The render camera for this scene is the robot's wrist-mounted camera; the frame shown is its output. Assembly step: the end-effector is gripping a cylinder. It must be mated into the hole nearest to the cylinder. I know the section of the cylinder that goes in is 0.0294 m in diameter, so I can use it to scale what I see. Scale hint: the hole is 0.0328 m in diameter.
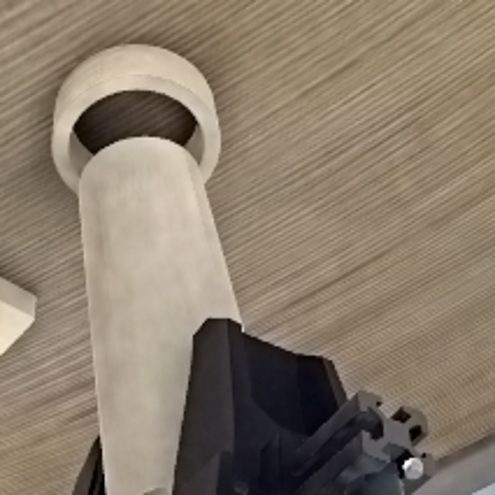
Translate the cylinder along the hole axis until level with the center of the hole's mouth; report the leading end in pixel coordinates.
(138, 167)

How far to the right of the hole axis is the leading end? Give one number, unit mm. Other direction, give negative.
0.4

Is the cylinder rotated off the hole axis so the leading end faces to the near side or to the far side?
near side

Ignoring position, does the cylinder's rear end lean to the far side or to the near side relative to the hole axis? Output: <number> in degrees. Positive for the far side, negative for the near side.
3.0

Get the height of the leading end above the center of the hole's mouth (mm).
6.7

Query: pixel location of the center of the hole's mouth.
(136, 149)

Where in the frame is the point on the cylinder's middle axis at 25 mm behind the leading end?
(152, 256)

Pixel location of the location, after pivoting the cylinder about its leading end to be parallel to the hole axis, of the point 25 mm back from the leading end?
(142, 252)

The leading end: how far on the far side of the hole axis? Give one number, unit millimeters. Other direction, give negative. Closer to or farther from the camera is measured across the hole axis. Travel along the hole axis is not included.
5.6

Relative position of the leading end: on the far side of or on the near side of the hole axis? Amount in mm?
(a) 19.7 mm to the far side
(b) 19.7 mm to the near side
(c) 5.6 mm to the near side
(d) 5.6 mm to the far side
d

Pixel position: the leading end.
(139, 184)

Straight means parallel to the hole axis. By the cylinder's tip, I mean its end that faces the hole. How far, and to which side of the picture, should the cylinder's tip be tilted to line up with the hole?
4.9° to the right

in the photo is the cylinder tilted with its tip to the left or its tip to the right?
left
